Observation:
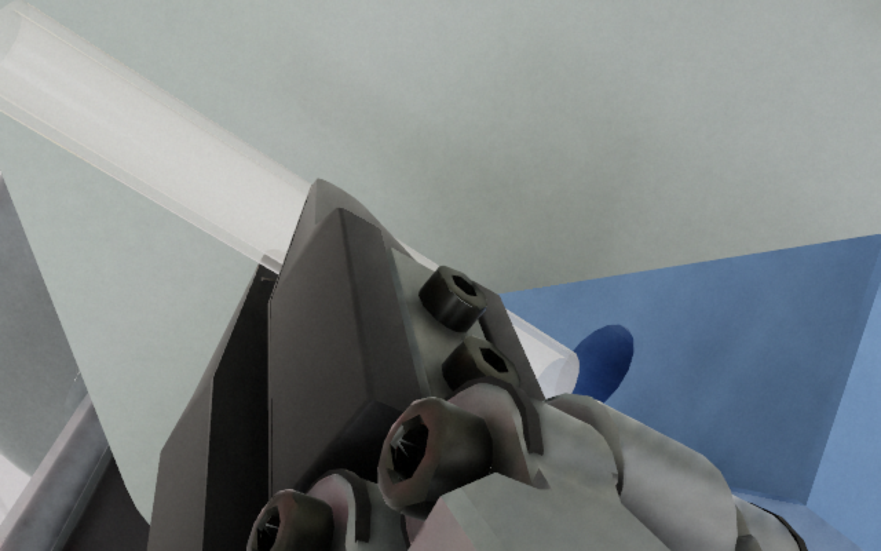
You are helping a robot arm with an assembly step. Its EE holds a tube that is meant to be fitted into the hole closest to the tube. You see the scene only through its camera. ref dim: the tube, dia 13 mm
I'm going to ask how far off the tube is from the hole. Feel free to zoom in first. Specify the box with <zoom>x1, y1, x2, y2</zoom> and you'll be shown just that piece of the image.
<zoom>340, 201, 690, 551</zoom>
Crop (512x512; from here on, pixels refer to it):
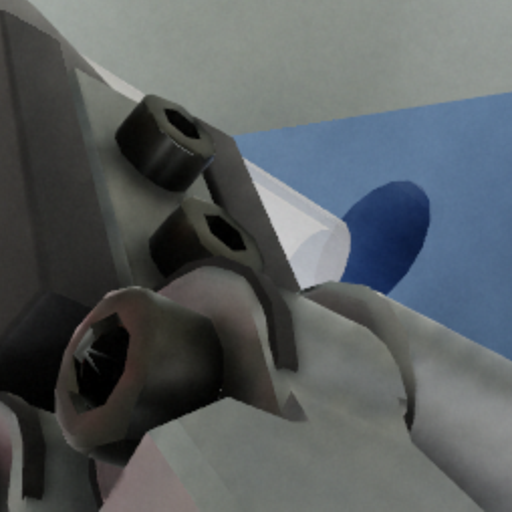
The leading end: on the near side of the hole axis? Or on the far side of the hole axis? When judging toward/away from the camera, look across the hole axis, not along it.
near side
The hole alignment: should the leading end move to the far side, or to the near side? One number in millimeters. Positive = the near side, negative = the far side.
-4.4
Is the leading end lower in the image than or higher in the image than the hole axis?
lower
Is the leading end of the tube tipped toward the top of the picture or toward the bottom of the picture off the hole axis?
up
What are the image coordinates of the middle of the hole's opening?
[369, 246]
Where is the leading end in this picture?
[308, 270]
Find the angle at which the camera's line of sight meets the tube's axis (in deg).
61 deg
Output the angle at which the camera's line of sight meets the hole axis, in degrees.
58 deg
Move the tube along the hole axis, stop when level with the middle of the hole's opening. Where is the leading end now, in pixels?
[355, 303]
